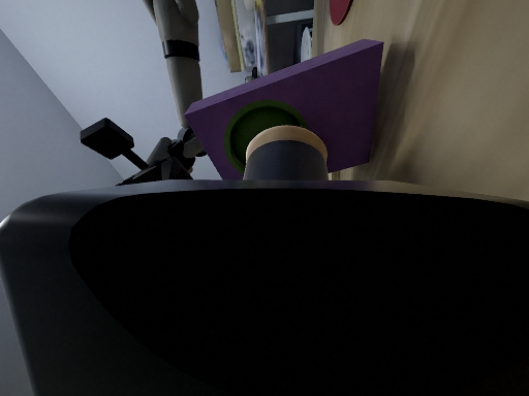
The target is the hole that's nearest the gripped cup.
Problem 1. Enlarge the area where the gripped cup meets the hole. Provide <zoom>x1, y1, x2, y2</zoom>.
<zoom>170, 50, 340, 220</zoom>
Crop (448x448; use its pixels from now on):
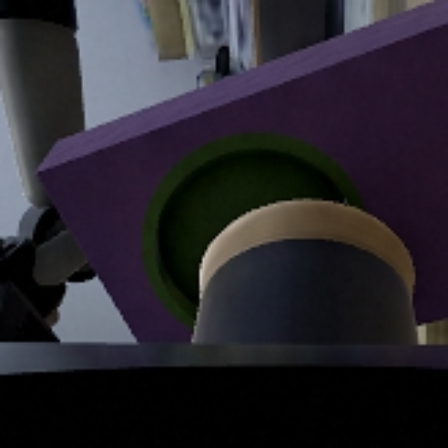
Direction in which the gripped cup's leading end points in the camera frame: [0.08, -0.86, 0.50]
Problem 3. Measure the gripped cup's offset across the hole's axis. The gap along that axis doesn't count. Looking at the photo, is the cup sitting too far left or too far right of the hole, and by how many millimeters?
Too far right, 17 mm
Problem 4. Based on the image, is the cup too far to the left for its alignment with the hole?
No
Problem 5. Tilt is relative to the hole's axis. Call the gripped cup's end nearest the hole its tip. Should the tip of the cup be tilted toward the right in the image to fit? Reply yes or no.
no
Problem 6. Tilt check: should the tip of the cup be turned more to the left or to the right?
left
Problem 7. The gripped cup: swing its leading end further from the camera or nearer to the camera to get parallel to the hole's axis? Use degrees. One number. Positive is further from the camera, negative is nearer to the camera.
13
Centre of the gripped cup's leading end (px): (304, 284)
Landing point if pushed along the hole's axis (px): (298, 263)
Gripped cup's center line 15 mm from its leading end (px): (303, 314)
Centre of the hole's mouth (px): (256, 256)
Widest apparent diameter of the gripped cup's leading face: 206 px
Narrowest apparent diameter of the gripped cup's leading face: 148 px
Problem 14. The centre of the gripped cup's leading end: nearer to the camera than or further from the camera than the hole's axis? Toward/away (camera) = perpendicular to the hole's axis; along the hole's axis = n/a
Further
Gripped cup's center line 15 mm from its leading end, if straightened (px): (310, 306)
